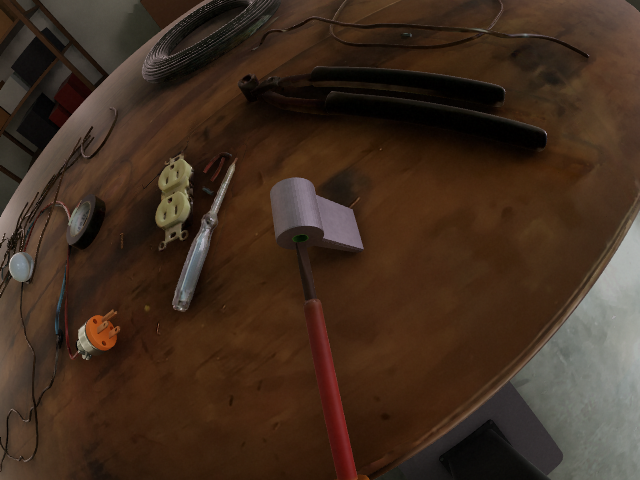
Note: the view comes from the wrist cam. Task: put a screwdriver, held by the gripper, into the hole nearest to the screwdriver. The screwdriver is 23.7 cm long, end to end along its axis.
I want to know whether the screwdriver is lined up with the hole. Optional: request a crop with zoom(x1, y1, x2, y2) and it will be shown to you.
zoom(250, 210, 350, 310)
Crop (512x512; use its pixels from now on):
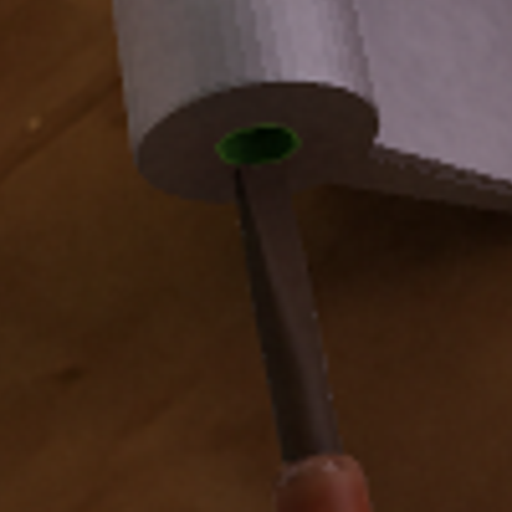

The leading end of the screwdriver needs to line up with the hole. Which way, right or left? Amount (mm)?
0.4 mm right

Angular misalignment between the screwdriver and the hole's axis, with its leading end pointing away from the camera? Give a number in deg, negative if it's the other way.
0

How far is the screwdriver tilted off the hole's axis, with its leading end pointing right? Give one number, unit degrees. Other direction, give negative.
0

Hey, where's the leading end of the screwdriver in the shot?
[258, 170]

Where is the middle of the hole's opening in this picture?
[258, 145]

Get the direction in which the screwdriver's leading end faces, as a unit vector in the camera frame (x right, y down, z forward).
[-0.19, -0.87, 0.45]

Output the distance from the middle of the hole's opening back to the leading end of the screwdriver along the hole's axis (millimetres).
1.2

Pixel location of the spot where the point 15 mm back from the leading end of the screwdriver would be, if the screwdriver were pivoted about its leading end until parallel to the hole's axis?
[283, 308]

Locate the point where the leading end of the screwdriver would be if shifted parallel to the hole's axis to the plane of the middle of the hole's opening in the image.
[257, 159]
